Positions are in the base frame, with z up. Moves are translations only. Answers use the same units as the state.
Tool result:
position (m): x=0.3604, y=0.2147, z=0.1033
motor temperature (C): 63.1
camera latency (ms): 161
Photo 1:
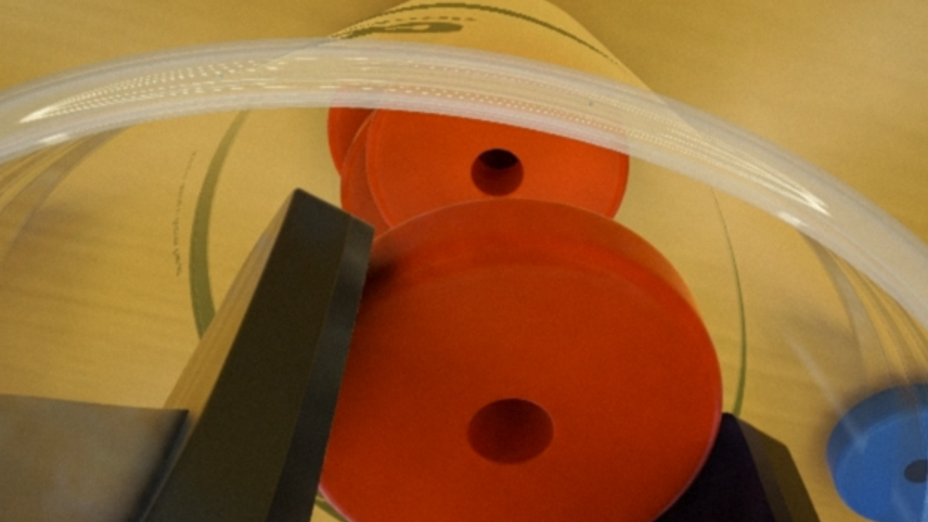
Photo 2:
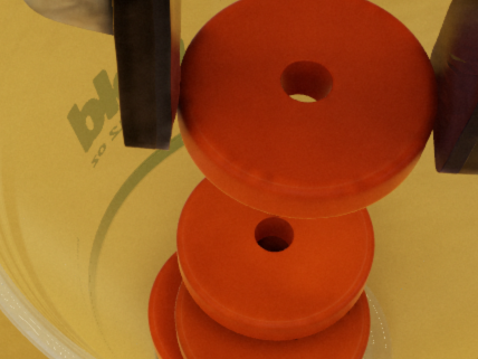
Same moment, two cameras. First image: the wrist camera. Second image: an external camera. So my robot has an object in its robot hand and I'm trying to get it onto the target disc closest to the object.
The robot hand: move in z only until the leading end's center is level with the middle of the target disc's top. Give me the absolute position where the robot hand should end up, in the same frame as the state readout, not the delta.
x=0.3604, y=0.2147, z=0.0613
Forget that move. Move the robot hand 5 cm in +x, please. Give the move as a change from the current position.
x=0.0500, y=0.0000, z=0.0000
